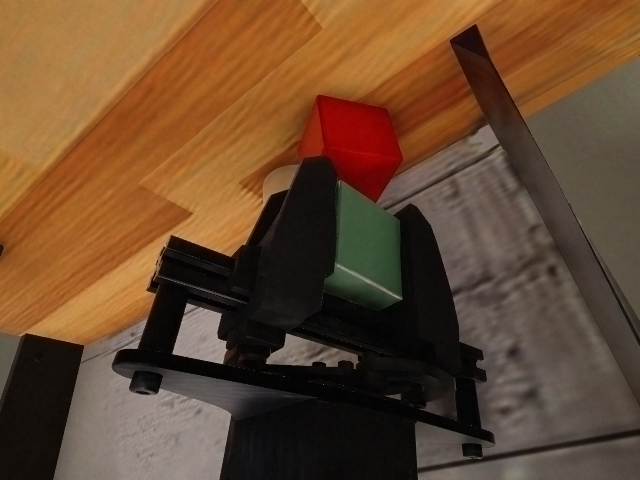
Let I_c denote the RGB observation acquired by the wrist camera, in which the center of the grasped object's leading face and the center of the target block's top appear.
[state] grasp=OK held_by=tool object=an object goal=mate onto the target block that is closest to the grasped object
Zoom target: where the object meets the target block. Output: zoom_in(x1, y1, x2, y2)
zoom_in(210, 80, 460, 330)
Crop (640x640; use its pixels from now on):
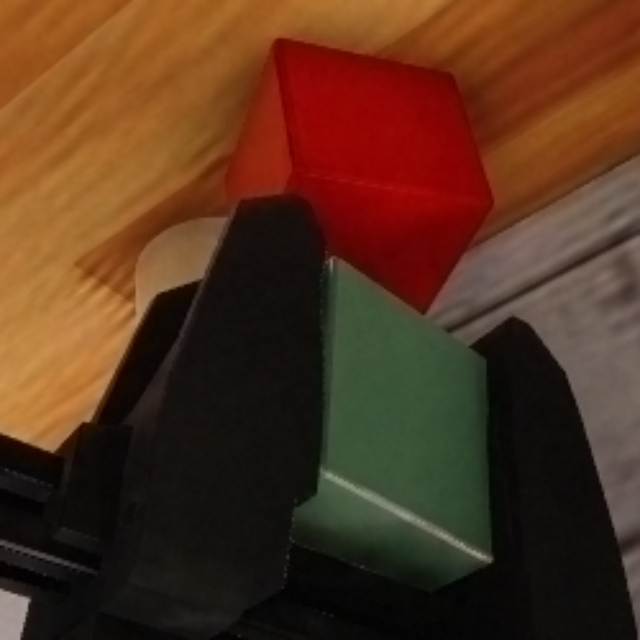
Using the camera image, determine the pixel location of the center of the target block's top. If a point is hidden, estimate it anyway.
(362, 262)
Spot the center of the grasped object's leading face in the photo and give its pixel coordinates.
(337, 362)
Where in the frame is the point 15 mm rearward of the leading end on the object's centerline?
(332, 462)
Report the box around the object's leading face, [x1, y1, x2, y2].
[177, 251, 500, 447]
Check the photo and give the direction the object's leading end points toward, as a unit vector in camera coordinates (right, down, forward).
[0.07, -0.83, 0.56]
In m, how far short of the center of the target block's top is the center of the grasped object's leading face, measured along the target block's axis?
0.0226 m
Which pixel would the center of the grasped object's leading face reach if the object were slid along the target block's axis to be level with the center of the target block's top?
(314, 234)
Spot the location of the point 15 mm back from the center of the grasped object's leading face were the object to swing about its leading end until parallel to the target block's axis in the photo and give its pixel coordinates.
(354, 461)
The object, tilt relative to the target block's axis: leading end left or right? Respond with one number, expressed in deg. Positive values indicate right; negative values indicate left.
10
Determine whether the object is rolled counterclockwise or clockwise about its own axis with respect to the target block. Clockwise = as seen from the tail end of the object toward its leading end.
Clockwise
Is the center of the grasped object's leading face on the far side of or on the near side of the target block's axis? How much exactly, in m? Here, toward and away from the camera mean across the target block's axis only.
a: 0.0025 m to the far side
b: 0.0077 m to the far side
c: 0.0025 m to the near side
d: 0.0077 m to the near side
d
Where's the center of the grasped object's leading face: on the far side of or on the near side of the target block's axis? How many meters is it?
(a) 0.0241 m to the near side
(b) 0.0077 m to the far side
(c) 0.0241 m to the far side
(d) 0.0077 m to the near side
d
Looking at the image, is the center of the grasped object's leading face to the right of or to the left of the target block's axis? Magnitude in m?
0.0059 m left
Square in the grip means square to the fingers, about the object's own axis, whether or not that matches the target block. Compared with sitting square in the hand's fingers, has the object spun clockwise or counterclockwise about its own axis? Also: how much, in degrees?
9 deg clockwise
